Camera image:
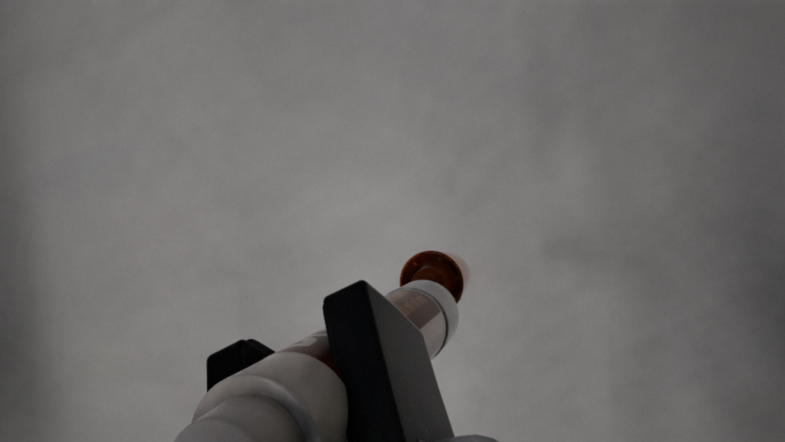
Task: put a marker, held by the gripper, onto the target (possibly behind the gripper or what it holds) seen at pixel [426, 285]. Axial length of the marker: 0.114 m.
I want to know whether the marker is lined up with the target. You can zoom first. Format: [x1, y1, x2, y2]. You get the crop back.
[340, 220, 490, 370]
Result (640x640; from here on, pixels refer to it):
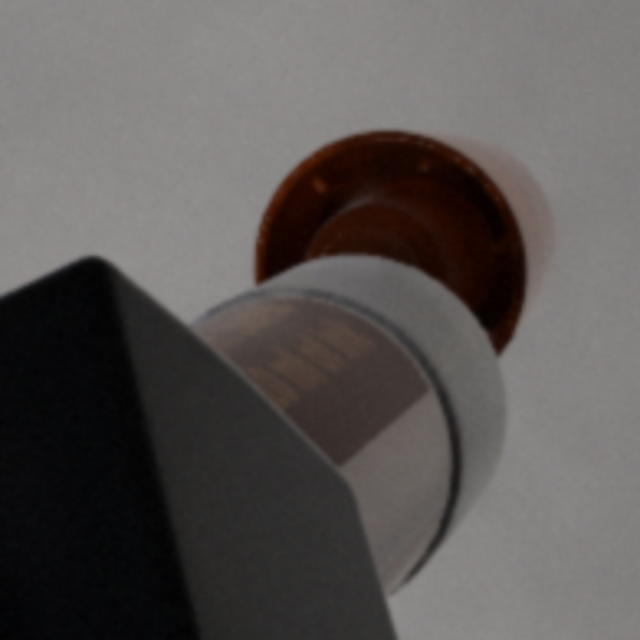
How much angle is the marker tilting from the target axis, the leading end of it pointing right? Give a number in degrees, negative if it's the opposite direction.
0
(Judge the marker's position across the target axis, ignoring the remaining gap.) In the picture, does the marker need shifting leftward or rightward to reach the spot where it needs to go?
It needs shifting leftward.
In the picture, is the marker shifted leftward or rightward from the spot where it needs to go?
It's shifted rightward.
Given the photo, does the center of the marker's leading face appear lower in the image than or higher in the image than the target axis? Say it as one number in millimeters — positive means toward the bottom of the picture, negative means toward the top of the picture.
+6.3
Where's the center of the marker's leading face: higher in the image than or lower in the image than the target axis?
lower
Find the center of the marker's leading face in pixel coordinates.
(358, 405)
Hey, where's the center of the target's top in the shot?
(369, 279)
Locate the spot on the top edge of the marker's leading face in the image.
(357, 253)
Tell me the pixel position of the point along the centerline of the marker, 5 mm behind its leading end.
(339, 419)
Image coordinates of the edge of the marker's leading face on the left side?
(211, 399)
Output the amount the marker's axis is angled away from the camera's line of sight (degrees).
16
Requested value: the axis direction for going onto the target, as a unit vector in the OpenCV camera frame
[0.27, -0.01, 0.96]
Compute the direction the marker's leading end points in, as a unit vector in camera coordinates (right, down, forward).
[0.26, -0.03, 0.97]
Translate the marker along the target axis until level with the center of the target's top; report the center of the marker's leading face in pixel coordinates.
(393, 381)
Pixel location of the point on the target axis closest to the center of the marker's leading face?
(333, 297)
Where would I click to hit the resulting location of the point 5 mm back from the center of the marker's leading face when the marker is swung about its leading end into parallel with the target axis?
(339, 418)
